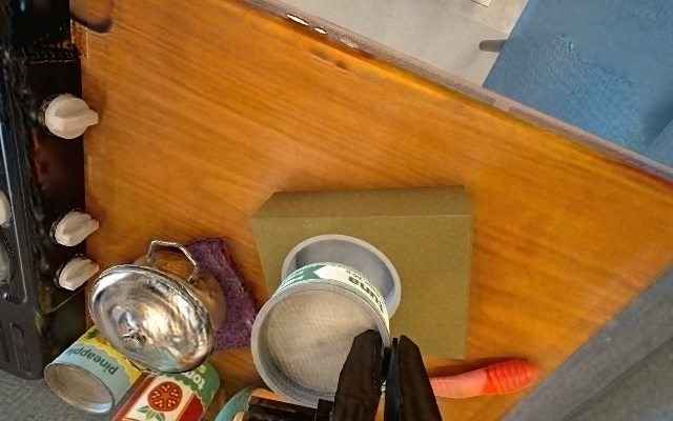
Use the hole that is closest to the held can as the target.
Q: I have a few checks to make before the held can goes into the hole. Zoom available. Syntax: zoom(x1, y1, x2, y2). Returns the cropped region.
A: zoom(230, 200, 440, 410)
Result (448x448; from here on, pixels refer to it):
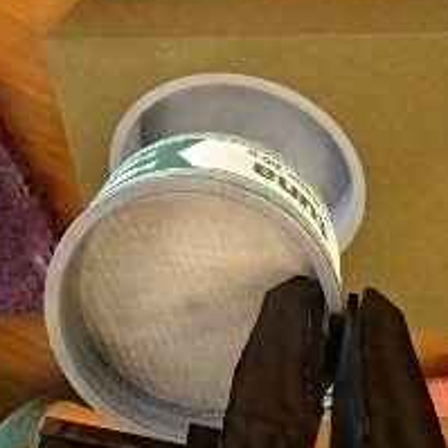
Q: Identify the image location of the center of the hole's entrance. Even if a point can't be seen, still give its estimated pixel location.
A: (233, 186)
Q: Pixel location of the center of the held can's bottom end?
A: (212, 249)
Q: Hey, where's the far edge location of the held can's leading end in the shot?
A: (179, 354)
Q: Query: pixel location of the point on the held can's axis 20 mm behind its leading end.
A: (199, 292)
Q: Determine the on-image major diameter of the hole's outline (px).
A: 238
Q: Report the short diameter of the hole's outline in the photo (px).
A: 185
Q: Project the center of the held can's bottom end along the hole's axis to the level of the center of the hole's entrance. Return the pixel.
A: (232, 185)
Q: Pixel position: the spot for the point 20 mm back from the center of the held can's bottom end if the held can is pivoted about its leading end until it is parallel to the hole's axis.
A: (192, 310)
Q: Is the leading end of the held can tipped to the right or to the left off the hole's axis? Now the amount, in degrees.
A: 0°
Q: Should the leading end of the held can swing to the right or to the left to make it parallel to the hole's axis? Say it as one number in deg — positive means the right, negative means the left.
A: 0
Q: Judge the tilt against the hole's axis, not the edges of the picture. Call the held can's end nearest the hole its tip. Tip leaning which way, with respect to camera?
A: Away from the camera.
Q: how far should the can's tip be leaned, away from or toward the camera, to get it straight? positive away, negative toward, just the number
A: -16°
